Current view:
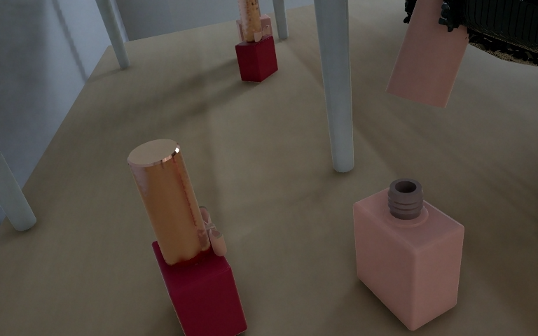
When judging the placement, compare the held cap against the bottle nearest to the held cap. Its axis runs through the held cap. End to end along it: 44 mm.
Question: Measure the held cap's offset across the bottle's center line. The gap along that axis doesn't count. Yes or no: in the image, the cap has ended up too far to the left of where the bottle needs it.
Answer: No
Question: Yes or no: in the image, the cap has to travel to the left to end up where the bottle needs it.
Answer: Yes
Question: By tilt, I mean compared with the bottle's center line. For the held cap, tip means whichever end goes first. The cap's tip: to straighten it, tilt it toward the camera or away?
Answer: Away, by 20.1°.
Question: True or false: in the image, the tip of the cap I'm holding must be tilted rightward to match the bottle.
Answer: True
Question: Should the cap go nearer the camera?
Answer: Yes
